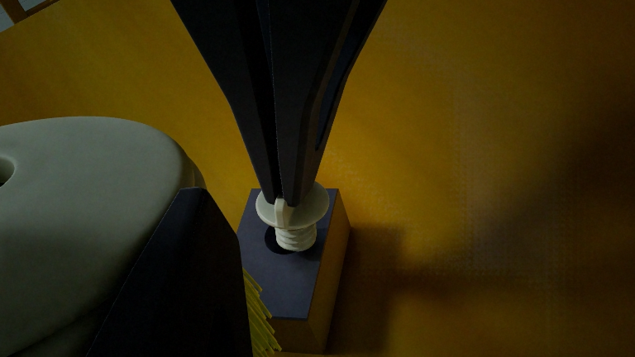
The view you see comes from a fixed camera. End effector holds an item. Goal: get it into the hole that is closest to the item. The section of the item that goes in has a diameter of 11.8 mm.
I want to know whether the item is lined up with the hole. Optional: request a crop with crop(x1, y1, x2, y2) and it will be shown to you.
crop(230, 160, 370, 300)
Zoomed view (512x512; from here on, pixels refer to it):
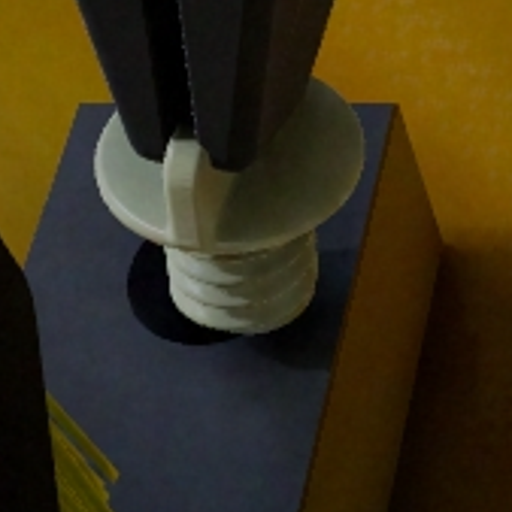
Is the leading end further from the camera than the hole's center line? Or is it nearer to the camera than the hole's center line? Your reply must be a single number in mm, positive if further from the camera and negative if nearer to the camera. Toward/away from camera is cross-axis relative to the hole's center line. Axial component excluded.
-5.5
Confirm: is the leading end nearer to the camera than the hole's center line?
Yes
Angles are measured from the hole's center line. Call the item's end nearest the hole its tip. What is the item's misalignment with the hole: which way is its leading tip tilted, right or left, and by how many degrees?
Left, 11.3 degrees
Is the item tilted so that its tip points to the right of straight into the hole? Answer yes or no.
no
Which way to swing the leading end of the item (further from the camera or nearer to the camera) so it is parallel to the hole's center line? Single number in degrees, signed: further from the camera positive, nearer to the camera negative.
2.2
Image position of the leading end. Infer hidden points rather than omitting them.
(243, 289)
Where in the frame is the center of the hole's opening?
(214, 269)
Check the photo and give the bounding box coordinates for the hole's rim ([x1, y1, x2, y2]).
[126, 198, 302, 344]
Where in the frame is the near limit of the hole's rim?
(242, 335)
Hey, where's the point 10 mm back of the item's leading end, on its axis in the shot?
(233, 199)
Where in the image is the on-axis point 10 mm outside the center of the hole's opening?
(180, 193)
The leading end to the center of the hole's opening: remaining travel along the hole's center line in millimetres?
2.8 mm
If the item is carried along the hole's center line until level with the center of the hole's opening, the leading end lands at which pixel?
(252, 310)
